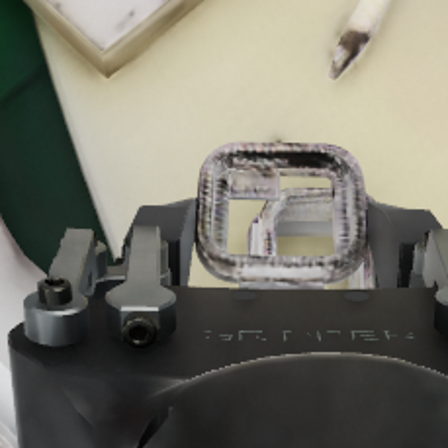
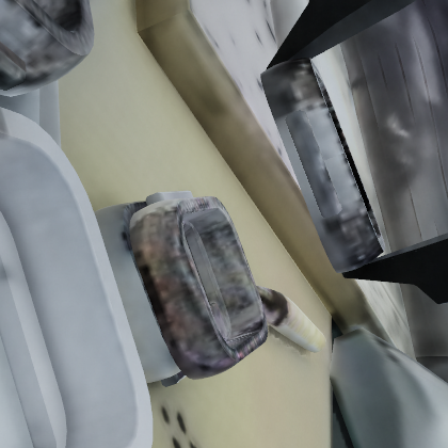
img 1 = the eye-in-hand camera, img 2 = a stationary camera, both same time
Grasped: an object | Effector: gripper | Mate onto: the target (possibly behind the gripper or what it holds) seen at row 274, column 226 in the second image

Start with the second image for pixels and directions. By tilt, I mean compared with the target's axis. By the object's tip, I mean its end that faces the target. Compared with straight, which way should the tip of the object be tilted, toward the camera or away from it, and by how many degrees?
Away from the camera, 5.4°
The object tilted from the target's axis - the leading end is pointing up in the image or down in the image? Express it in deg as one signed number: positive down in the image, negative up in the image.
1.1
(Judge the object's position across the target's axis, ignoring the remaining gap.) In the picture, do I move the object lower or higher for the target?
Move it lower in the picture.
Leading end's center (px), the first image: (280, 219)
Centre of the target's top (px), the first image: (324, 251)
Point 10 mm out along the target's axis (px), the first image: (327, 241)
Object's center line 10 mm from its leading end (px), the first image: (282, 204)
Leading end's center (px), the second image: (304, 175)
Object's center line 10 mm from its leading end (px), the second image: (343, 159)
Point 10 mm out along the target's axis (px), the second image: (263, 261)
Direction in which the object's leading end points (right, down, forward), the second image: [-0.92, 0.35, 0.19]
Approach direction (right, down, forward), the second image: [-0.91, 0.32, 0.28]
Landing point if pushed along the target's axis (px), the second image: (205, 213)
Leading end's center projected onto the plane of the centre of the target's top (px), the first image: (275, 248)
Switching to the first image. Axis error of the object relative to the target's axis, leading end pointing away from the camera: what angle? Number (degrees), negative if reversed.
-4.9
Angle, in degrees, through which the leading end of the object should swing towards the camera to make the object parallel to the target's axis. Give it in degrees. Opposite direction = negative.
-4.9
